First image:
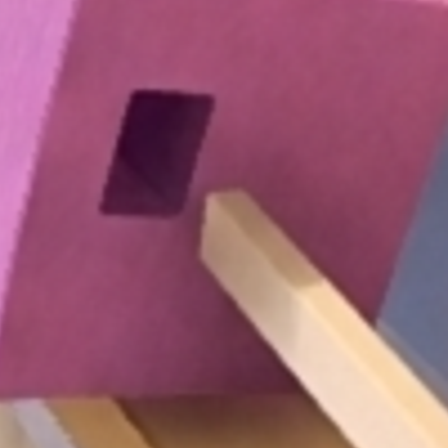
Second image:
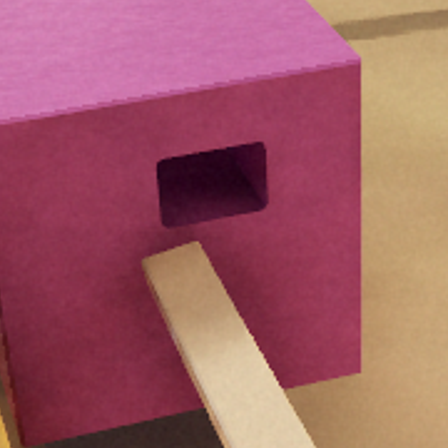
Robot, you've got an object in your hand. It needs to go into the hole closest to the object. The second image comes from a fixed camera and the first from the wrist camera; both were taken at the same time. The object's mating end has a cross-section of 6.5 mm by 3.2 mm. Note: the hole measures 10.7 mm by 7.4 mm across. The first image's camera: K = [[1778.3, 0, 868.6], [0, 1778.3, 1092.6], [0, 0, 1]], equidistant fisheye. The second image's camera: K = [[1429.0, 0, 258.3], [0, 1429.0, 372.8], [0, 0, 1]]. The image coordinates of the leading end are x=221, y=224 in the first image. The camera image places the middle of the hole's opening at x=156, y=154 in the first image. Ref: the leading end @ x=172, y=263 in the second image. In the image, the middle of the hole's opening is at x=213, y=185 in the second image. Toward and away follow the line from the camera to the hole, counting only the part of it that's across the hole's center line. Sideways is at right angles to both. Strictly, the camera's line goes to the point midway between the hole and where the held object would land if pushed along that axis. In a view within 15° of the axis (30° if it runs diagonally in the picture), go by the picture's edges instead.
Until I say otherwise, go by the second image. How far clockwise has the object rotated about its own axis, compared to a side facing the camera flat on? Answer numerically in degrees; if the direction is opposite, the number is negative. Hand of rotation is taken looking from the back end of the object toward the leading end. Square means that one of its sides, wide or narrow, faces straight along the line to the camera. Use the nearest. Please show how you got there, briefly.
Across its leading end, its midline runs from x=143, y=274 to x=201, y=252
Square to the camera, that would run from x=146, y=279 to x=199, y=247
So it's rolled about 13° clockwise
Final answer: 13

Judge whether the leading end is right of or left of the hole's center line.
Left

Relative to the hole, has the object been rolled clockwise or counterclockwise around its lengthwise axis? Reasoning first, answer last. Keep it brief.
Across its leading end, its midline runs from x=143, y=274 to x=201, y=252
Matched to the hole, that would run from x=142, y=269 to x=202, y=257
So it's rolled about 9° counterclockwise
Final answer: Counterclockwise

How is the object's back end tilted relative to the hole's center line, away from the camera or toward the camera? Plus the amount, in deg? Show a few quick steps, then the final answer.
Leading end at x=172, y=263
30 mm back along its center line: x=275, y=430
If it were straight, that would be at x=269, y=446
The difference has a component of 10.7 px toward the camera
At about 9.55 px/mm, that's 10.7 / 9.55 = 1.1 mm
Its back end leans asin(1.1 / 30) = 2° that way, so its leading end points away from the camera
Final answer: Toward, 2°

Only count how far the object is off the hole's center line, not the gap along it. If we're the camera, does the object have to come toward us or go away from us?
toward us

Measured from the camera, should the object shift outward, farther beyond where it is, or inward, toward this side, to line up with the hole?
Inward

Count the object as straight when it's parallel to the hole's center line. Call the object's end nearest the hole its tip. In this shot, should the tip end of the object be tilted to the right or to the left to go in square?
It should be tilted to the right.

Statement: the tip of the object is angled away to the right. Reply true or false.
false
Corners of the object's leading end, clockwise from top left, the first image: x=207, y=192, x=244, y=188, x=235, y=255, x=199, y=259
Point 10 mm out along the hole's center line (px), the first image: x=205, y=202
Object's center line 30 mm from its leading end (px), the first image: x=381, y=391
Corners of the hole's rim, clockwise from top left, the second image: x=155, y=160, x=265, y=140, x=268, y=209, x=161, y=229
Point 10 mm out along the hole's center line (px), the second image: x=244, y=234
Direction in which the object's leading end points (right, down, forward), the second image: [-0.32, -0.50, 0.80]
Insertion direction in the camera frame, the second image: [-0.30, -0.54, 0.78]
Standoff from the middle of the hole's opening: 1.9 mm
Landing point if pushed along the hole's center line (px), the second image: x=167, y=254
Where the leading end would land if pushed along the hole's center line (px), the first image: x=212, y=215
